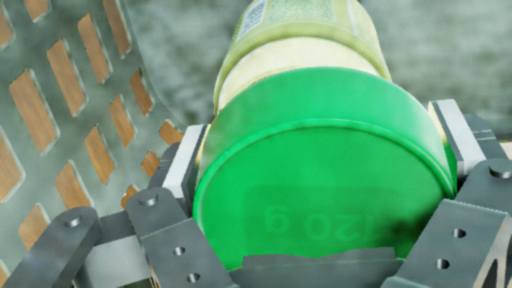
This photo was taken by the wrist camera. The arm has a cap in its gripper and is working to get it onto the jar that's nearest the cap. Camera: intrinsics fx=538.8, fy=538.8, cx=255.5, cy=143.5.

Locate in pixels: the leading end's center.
(320,172)
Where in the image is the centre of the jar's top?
(301,146)
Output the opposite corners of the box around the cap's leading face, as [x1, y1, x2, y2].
[201, 66, 443, 253]
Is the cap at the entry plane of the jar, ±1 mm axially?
No
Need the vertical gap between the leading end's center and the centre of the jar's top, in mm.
27.4 mm
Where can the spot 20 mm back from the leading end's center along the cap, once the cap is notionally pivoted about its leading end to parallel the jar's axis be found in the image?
(321,219)
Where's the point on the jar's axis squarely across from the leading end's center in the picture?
(300,199)
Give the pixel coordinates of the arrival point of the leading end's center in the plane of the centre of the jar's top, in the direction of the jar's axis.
(318,121)
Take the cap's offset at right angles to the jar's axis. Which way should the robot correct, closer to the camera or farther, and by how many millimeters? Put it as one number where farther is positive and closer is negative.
+10.4 mm
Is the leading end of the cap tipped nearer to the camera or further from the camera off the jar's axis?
Nearer
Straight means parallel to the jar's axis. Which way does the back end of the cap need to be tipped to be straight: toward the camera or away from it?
The back end needs to be tipped toward the camera.
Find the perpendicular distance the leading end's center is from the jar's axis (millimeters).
11.8 mm
